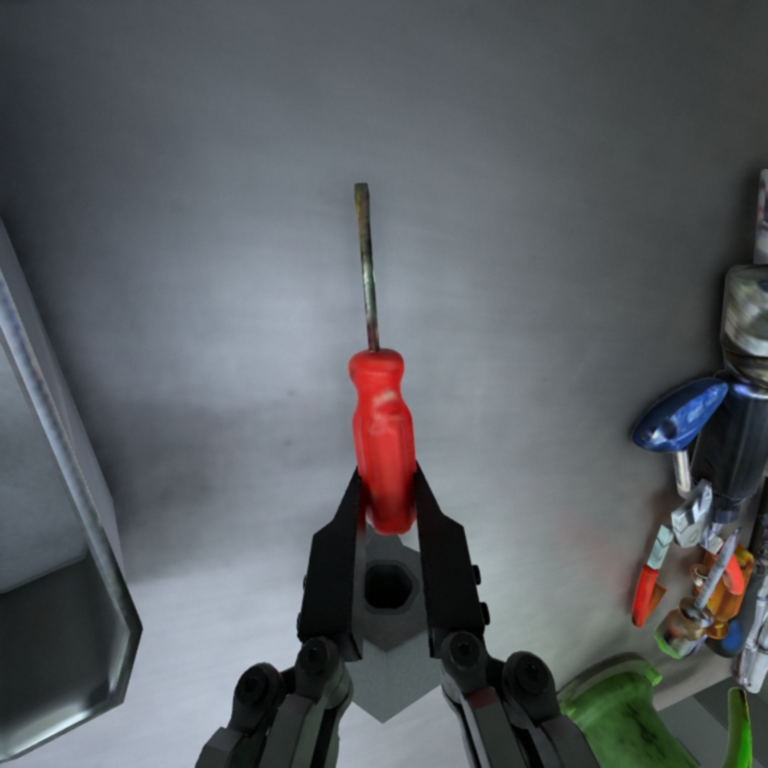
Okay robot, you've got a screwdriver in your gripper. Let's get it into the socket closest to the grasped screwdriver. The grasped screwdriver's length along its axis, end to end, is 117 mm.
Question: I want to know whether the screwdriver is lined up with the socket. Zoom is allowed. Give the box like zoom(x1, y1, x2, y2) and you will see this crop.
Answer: zoom(240, 340, 630, 730)
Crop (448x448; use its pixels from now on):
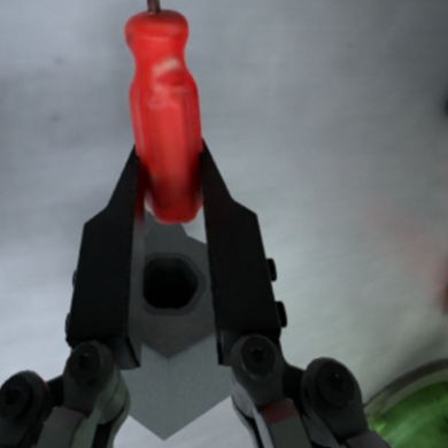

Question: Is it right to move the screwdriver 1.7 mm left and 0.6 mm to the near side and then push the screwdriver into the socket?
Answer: No. Swing the screwdriver's tail end 7 degrees right, pivoting on its leading end. Then make that move, and guide it straight in.
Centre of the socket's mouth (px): (167, 281)
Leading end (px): (176, 210)
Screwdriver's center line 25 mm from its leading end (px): (169, 145)
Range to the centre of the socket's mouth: 16.9 cm
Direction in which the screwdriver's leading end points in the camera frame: [0.10, 0.94, 0.32]
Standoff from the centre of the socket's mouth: 30.8 mm
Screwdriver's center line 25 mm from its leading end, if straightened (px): (179, 145)
